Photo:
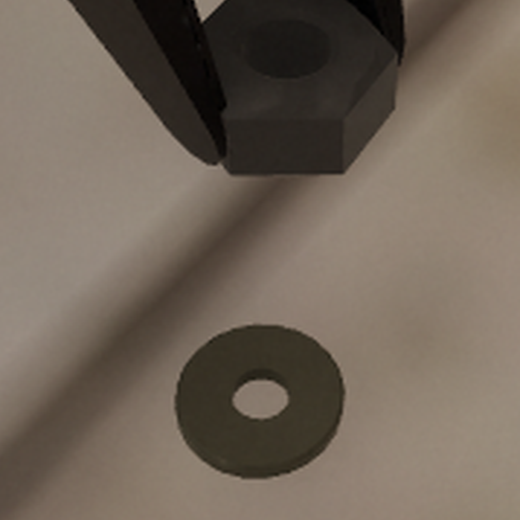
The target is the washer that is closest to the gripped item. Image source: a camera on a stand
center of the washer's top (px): (261, 393)
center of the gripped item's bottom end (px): (289, 115)
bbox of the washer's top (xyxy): [176, 321, 344, 469]
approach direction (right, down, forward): [-0.18, 0.63, 0.76]
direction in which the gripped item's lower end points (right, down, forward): [-0.12, 0.70, 0.70]
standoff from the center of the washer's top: 33.5 mm
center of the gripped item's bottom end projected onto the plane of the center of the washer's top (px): (280, 330)
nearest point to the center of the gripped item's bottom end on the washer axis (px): (265, 183)

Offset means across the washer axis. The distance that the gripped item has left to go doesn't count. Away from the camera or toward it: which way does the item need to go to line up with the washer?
toward

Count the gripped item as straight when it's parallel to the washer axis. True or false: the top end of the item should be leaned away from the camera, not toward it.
False

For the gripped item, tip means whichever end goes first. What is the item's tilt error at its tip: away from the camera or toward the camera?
The tip is off by 6° toward the camera.
